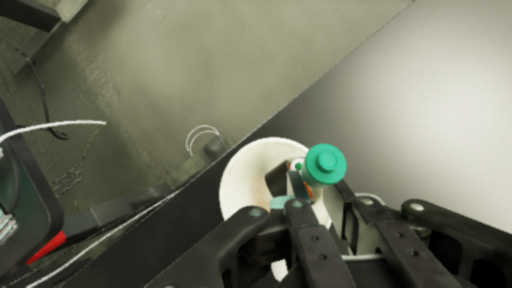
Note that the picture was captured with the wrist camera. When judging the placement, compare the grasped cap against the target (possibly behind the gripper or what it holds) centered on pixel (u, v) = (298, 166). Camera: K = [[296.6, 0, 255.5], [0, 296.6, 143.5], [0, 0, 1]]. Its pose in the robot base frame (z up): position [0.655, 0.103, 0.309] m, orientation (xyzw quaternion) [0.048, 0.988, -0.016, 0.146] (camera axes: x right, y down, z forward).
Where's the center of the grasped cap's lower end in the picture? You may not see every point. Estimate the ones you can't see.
x=316, y=173

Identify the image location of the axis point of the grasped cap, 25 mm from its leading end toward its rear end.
x=326, y=160

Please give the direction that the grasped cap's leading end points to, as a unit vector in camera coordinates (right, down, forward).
[0.00, 0.32, 0.95]

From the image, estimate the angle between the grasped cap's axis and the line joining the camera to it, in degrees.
17°

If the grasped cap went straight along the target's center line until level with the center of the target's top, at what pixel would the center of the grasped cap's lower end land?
x=320, y=169

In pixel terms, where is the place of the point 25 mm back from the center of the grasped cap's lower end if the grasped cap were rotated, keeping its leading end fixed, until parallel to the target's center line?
x=310, y=177

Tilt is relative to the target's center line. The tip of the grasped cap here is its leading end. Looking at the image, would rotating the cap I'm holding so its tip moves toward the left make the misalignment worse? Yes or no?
Yes

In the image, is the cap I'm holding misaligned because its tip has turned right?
No

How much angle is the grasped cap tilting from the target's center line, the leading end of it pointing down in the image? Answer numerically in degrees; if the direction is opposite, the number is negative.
+18

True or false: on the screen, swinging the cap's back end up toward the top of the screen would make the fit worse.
True

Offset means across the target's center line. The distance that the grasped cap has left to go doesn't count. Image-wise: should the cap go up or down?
Up

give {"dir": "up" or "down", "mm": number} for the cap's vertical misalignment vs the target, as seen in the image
{"dir": "down", "mm": 2.0}

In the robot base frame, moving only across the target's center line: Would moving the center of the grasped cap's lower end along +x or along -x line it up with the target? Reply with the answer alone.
+x

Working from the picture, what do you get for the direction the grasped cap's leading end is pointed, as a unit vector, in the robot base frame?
[0.30, 0.28, -0.91]

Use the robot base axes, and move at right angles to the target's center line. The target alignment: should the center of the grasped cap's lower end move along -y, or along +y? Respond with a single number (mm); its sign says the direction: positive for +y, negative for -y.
-3.3

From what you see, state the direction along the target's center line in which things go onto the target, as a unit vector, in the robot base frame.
[0.00, 0.00, -1.00]

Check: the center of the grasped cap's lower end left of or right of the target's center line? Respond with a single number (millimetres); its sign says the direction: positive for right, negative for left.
+13.7

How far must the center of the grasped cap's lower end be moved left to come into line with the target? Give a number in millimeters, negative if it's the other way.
+13.7

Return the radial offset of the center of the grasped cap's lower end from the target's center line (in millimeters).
13.9 mm
